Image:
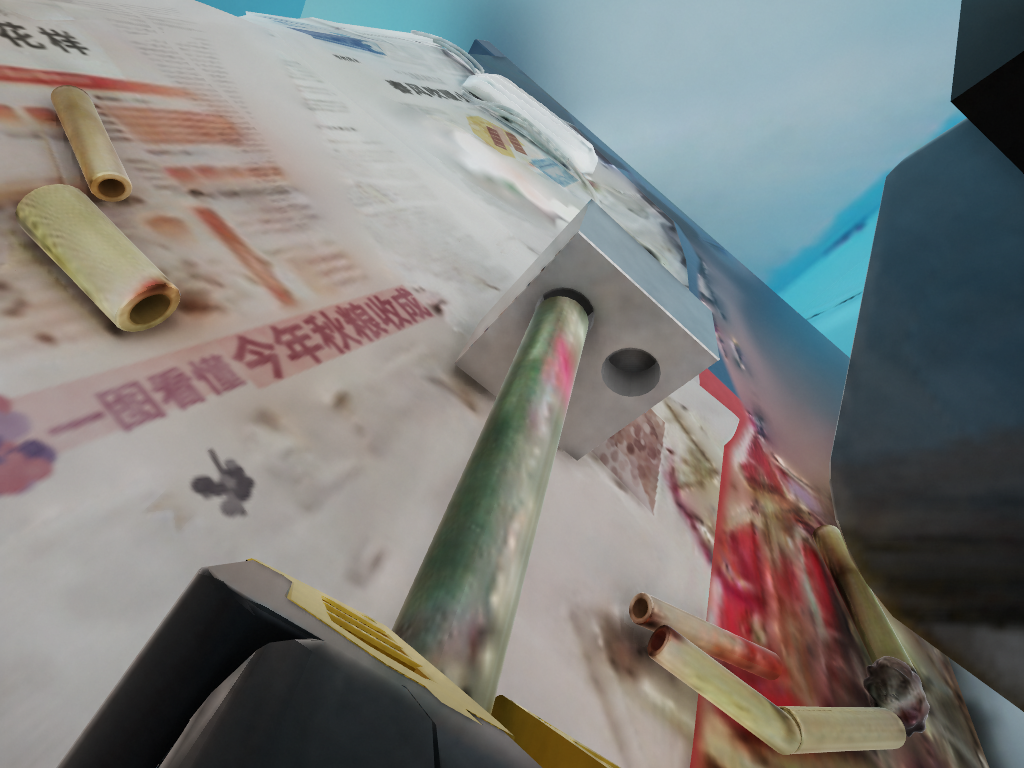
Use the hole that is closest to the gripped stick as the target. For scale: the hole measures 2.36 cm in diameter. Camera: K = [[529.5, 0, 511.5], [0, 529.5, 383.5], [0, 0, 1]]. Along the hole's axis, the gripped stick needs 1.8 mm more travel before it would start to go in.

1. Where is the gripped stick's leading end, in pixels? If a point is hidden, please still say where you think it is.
x=560, y=321
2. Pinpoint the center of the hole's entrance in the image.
x=564, y=315
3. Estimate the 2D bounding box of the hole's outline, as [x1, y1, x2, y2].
[534, 287, 594, 341]
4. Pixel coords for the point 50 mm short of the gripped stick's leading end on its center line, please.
x=536, y=392
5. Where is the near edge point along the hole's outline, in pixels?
x=572, y=288
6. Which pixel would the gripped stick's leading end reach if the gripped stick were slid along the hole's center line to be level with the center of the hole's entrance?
x=561, y=319
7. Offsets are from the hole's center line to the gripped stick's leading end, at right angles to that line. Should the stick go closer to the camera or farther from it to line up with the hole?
Closer
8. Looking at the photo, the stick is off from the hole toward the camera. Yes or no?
No
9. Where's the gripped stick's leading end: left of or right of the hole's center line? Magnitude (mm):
left, 1 mm
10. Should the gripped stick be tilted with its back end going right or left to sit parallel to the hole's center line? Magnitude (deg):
0°
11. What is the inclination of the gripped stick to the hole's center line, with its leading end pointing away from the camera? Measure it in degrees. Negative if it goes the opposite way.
1
